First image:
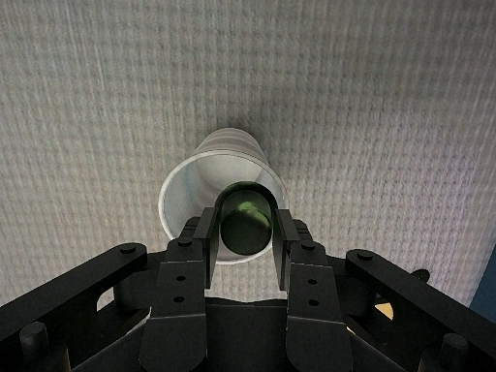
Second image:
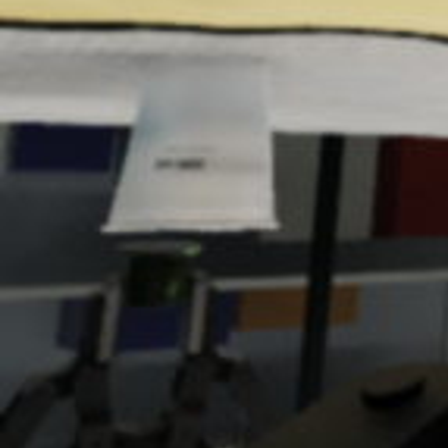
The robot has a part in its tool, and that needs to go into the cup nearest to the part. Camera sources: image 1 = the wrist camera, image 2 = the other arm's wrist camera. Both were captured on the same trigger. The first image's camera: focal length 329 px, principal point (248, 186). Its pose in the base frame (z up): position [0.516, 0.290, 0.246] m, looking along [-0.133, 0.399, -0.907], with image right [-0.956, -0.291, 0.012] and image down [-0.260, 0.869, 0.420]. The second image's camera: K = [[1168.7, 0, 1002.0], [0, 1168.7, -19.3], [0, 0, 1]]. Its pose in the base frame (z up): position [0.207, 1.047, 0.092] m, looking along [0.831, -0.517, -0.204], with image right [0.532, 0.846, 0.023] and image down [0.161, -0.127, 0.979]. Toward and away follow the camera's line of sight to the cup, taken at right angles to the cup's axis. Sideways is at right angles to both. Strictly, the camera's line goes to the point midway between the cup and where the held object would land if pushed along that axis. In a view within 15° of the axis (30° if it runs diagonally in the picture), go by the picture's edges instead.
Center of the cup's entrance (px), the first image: (223, 212)
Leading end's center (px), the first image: (246, 211)
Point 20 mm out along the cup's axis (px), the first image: (221, 232)
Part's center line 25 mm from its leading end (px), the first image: (246, 230)
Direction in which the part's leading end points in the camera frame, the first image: [-0.01, -0.26, 0.96]
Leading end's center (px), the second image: (160, 246)
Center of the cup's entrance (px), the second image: (193, 228)
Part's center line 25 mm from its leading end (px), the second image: (153, 297)
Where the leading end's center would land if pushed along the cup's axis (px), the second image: (162, 229)
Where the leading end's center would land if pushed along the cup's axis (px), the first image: (245, 204)
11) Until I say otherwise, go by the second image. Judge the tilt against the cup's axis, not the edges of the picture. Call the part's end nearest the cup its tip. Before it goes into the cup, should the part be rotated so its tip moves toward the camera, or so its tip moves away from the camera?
It should be rotated so its tip moves away from the camera.
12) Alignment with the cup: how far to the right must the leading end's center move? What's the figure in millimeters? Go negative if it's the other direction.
13
